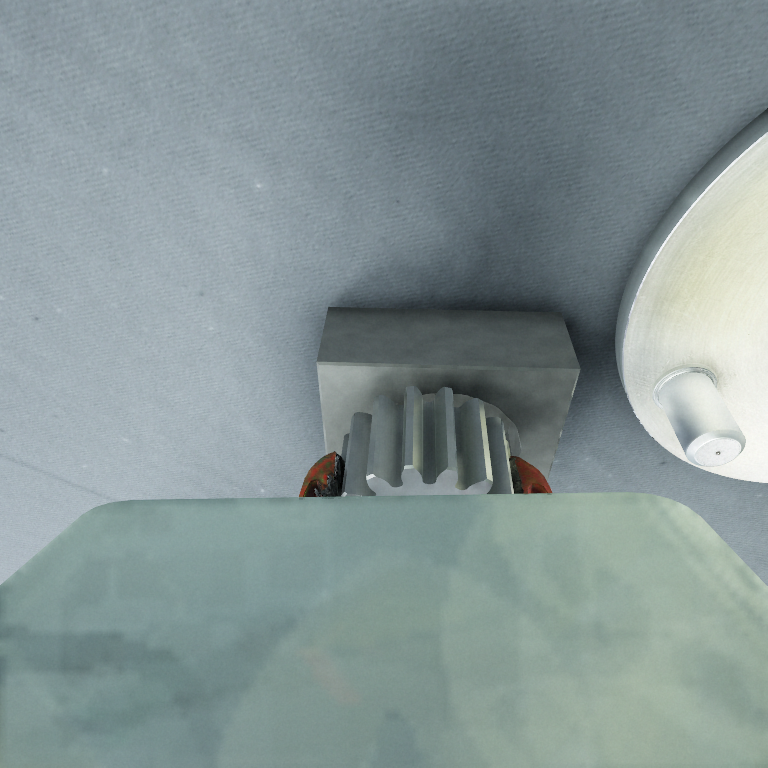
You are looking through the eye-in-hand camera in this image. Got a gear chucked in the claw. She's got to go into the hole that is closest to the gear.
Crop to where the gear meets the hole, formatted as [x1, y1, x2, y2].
[250, 200, 620, 570]
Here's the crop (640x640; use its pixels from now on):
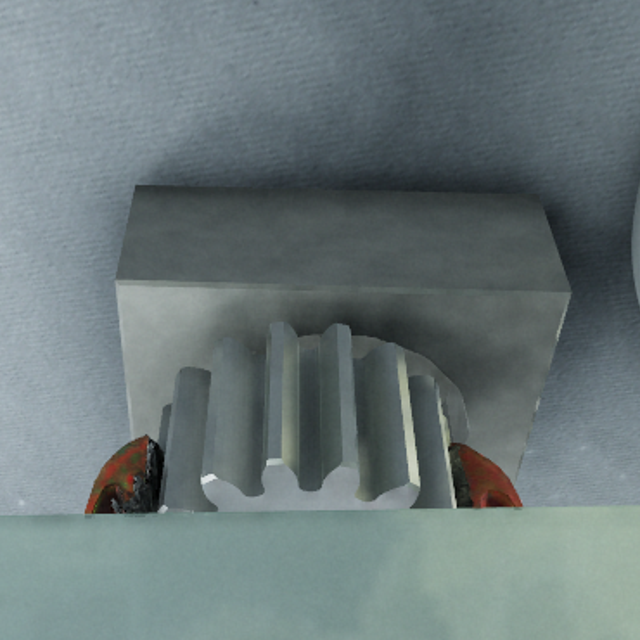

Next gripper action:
Shift the gear 4.3 mm right and 12.1 mm to the far side. Then slide it straight in.
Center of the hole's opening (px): (330, 435)
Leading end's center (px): (303, 422)
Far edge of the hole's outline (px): (331, 519)
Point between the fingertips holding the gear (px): (304, 469)
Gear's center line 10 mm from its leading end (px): (303, 474)
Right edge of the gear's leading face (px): (445, 420)
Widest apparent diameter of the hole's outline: 274 px
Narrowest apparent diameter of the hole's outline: 184 px
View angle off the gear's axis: 47.0°
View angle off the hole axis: 47.8°
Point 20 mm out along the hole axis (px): (334, 535)
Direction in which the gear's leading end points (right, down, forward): [0.05, -0.66, 0.75]
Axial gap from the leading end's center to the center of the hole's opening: 8.3 mm
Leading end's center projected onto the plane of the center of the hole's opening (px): (302, 383)
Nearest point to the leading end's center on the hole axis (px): (332, 474)
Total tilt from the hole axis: 0.4°
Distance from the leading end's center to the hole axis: 12.8 mm
